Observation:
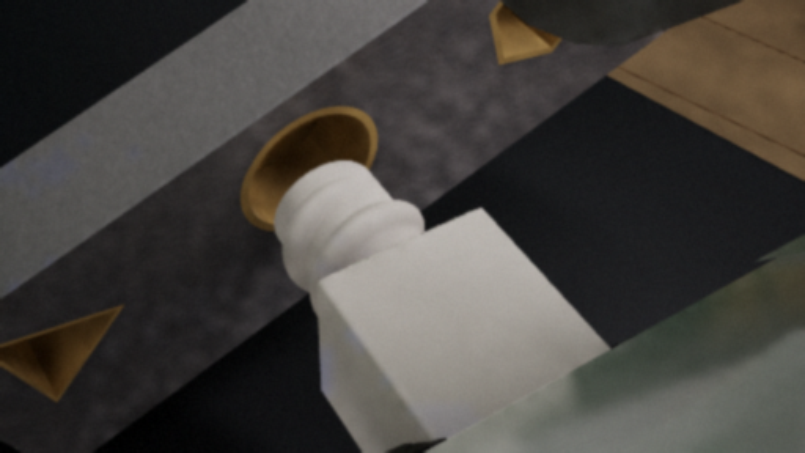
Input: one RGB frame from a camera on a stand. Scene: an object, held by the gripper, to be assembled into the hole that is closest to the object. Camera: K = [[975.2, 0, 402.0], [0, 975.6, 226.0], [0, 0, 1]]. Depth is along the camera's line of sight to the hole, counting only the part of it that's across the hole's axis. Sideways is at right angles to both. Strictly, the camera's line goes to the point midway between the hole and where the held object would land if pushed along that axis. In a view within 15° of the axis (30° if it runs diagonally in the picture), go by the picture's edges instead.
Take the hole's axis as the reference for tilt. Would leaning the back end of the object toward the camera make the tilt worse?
Yes
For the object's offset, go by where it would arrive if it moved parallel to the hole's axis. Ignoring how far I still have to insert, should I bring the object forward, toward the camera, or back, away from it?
I should bring it back.
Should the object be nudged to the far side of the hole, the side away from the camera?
Yes
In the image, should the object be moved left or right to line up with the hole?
Right
